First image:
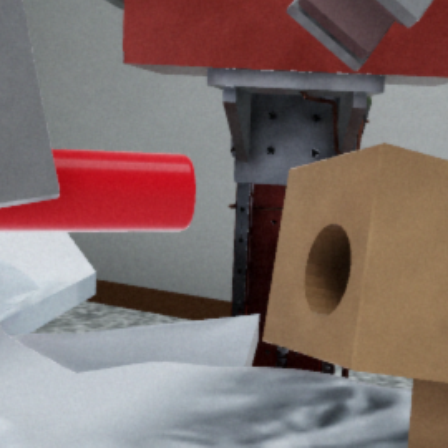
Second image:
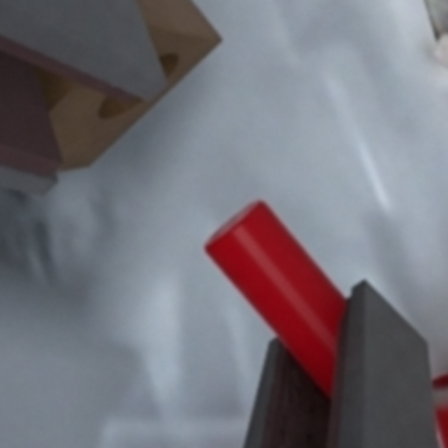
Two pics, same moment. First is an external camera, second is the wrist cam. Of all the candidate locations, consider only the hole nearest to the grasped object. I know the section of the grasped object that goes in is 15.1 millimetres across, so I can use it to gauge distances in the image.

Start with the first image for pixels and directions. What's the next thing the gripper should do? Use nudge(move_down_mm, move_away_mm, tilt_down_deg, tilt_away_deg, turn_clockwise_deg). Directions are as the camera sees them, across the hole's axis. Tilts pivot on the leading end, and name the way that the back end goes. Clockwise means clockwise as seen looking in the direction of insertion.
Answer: nudge(9.7, -0.2, -11, -1, 0)
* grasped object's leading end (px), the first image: (187, 192)
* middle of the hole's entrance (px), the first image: (326, 269)
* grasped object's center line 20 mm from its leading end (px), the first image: (81, 190)
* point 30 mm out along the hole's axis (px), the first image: (192, 244)
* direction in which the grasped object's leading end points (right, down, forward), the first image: [0.94, 0.02, 0.34]
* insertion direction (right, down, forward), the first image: [0.91, 0.21, 0.35]
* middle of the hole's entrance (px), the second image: (138, 86)
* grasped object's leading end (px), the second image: (231, 222)
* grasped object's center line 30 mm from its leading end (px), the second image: (329, 338)
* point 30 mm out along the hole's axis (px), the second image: (233, 204)
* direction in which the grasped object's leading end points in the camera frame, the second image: [-0.62, -0.75, -0.24]
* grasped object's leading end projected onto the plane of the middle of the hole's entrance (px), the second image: (119, 83)
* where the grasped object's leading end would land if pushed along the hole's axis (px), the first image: (334, 224)
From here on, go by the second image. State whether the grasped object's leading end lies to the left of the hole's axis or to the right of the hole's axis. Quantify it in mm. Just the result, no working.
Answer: left, 2 mm
